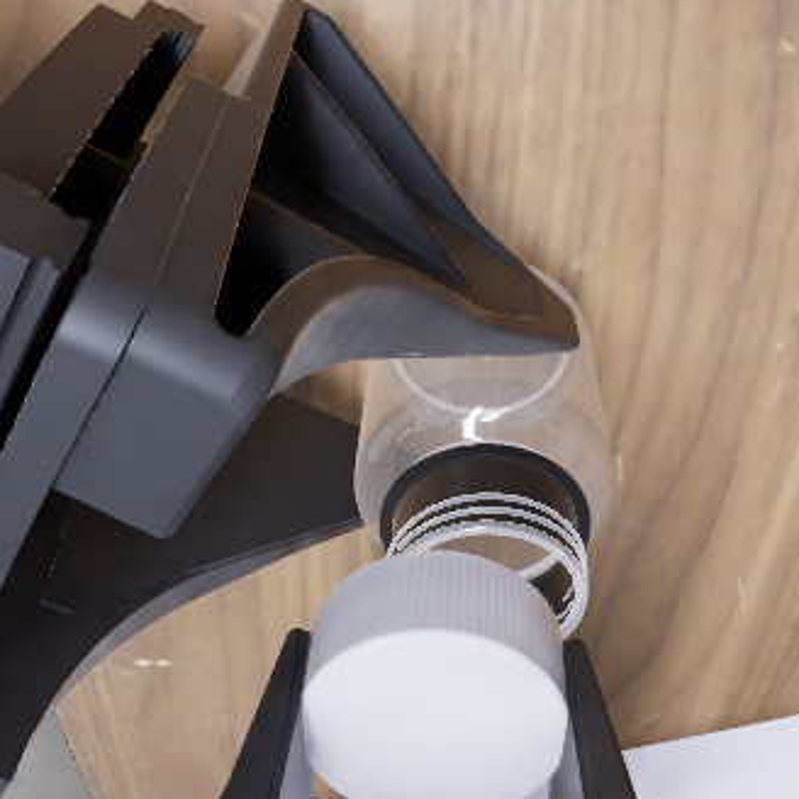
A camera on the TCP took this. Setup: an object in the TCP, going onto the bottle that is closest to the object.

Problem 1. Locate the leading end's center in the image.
[431, 646]

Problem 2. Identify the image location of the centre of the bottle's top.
[486, 602]

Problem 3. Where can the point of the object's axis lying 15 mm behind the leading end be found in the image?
[428, 718]

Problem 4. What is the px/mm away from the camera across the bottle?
4.3

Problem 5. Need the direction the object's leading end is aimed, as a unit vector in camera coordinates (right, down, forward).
[0.04, -0.63, 0.77]

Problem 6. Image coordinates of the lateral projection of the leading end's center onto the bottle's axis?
[486, 667]

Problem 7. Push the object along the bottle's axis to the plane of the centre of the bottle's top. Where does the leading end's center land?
[433, 580]

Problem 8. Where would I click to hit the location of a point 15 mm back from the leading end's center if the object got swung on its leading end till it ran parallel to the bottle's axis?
[428, 729]

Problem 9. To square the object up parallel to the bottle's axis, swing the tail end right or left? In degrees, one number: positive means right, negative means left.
0

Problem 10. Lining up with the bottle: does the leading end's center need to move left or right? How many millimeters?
right, 8 mm

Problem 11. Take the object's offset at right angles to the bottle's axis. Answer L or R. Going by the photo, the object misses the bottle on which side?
L

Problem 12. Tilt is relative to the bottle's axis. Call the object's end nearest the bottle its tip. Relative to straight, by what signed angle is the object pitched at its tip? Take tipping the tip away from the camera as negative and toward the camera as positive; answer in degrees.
-9°

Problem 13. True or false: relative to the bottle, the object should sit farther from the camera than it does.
True

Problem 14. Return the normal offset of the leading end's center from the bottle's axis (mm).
10 mm
